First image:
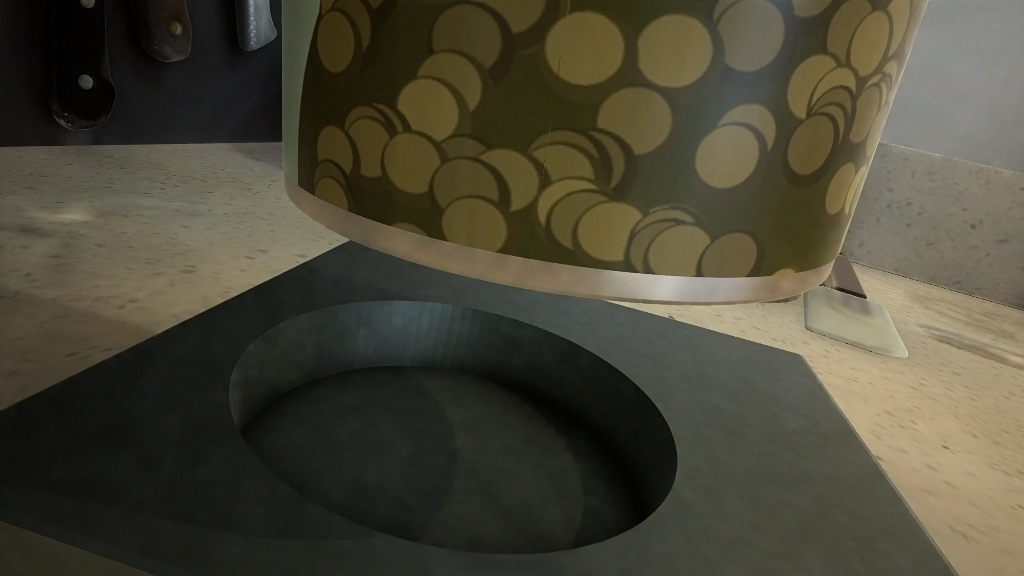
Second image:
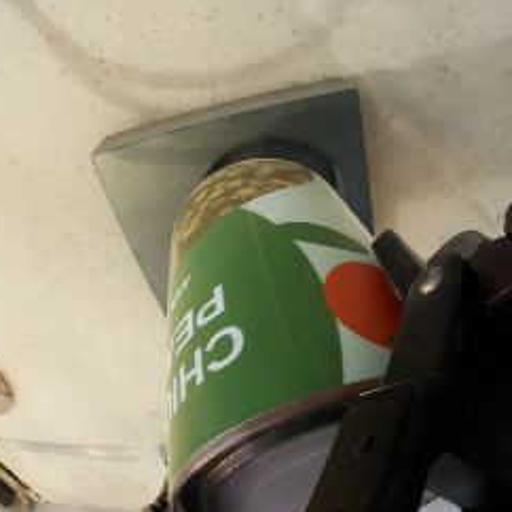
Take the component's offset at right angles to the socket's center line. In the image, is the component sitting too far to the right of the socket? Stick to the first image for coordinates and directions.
Yes
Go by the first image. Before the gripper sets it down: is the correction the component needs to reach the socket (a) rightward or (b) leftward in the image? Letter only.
b
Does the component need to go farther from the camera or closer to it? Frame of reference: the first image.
Farther from the camera, by 5.9 mm.
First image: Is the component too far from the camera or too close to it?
Too close to the camera, by 5.9 mm.
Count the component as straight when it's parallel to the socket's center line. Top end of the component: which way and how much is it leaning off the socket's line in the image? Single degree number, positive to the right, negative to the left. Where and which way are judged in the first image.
-4.9°
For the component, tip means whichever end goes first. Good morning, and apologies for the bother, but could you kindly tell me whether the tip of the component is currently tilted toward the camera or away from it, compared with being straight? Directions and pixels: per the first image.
Away
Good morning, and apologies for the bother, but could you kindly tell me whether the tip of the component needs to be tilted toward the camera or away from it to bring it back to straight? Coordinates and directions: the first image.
Toward
